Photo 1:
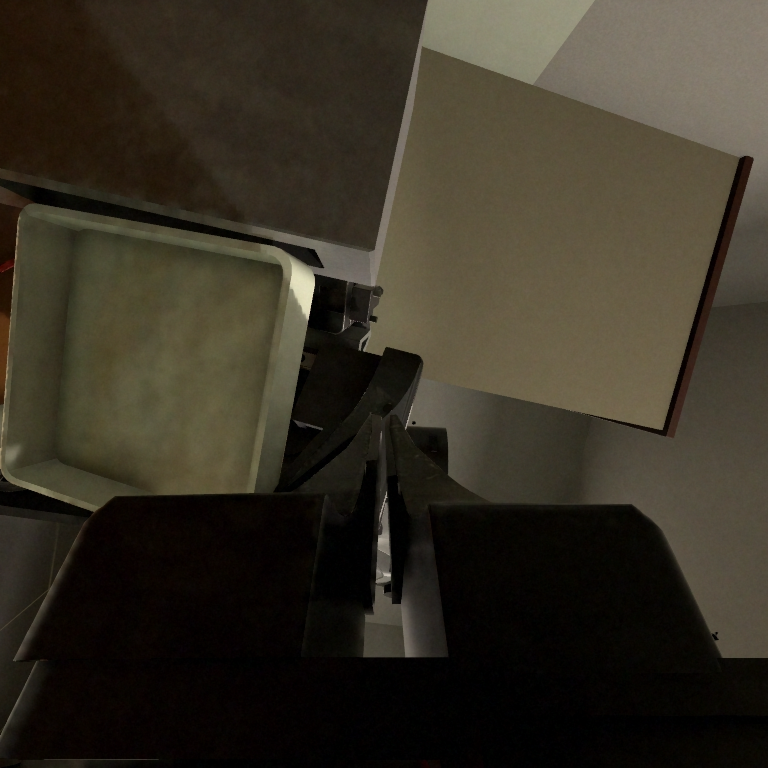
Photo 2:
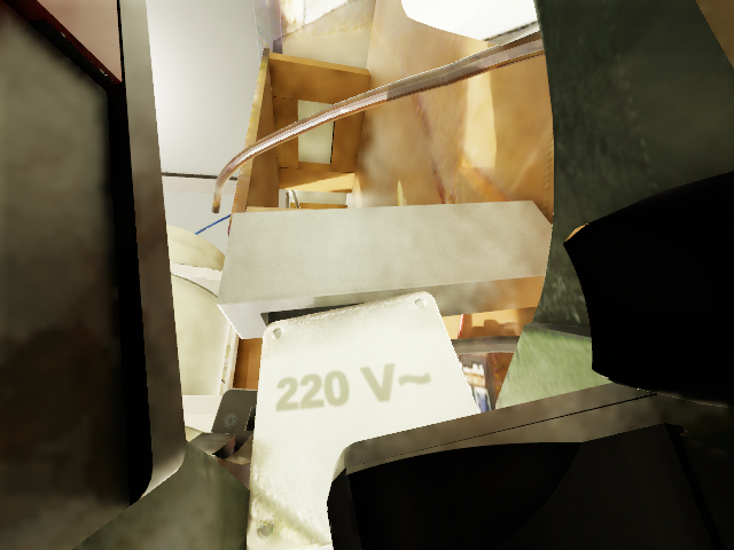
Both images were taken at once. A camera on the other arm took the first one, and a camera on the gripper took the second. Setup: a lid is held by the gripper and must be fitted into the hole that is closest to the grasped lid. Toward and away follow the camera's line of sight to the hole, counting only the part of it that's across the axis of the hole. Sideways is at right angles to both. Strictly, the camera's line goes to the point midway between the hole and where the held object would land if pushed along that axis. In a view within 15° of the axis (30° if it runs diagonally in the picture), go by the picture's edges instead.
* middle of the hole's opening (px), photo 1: (166, 225)
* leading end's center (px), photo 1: (171, 233)
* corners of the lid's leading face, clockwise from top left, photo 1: (24, 201), (288, 248), (313, 264), (82, 221)
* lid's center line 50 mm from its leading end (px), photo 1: (147, 411)
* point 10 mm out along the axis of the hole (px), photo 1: (159, 263)
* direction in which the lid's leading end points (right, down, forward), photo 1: [0.21, -0.97, -0.13]
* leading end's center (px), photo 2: (349, 313)
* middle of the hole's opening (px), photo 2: (350, 312)
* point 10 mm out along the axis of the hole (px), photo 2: (353, 331)
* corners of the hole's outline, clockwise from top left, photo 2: (259, 312), (434, 295), (425, 313), (267, 330)
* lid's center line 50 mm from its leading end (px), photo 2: (365, 426)
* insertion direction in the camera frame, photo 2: [-0.16, -0.80, 0.58]
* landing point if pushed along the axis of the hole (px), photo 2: (349, 311)
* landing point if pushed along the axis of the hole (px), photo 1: (171, 228)
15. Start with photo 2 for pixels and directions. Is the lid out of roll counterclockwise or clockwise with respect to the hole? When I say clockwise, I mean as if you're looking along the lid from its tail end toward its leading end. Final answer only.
counterclockwise
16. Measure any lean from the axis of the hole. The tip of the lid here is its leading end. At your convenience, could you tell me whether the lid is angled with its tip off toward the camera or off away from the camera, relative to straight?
Away
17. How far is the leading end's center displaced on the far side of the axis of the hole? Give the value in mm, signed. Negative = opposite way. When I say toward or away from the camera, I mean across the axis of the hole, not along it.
-2
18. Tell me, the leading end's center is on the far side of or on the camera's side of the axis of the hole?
camera's side
